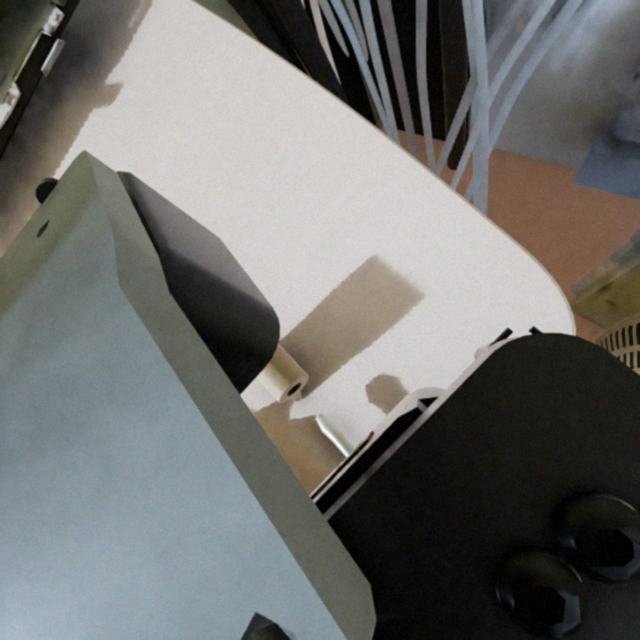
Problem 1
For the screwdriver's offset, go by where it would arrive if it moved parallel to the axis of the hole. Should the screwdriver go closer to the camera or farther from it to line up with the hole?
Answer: Closer
